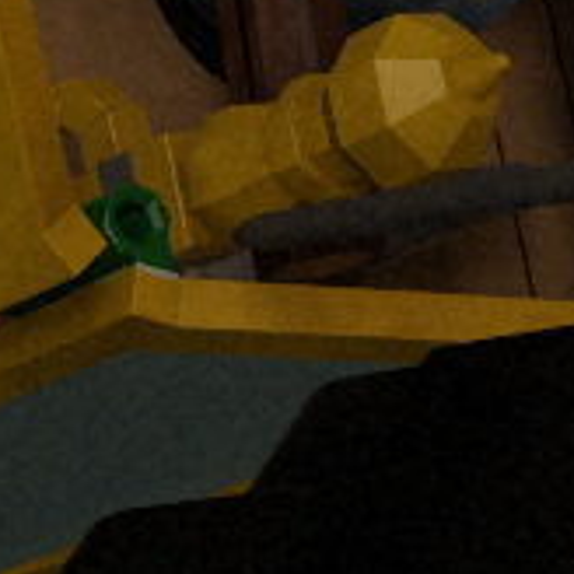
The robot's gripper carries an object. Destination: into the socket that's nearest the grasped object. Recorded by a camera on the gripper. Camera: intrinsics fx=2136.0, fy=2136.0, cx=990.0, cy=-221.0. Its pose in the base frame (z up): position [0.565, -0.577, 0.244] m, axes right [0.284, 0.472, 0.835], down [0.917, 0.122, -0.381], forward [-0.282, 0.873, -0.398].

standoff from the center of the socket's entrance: 15.7 mm
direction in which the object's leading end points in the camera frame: [-0.86, 0.21, 0.47]

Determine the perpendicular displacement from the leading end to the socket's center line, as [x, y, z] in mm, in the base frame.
[-6.4, 1.2, 0.0]
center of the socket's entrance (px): [138, 220]

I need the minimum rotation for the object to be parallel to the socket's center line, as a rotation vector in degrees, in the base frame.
[-2, -10, 0]

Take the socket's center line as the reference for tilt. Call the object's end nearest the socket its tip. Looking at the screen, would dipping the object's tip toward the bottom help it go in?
Yes

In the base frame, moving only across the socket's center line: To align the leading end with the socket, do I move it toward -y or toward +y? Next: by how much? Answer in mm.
1.2 mm +y
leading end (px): [236, 235]

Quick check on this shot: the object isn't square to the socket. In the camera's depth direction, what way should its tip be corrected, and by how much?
Toward the camera, 5°

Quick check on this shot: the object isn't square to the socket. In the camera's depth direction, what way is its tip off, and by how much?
Away from the camera, 5°
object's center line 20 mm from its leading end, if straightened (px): [368, 179]

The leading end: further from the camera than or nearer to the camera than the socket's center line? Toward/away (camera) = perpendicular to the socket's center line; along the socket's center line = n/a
nearer

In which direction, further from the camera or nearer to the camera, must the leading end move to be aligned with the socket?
further

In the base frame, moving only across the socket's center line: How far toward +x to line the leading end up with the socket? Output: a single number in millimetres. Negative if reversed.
-6.4
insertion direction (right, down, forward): [-0.83, 0.38, 0.40]

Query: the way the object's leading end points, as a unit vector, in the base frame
[-0.18, 0.03, -0.98]
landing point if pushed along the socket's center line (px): [139, 277]
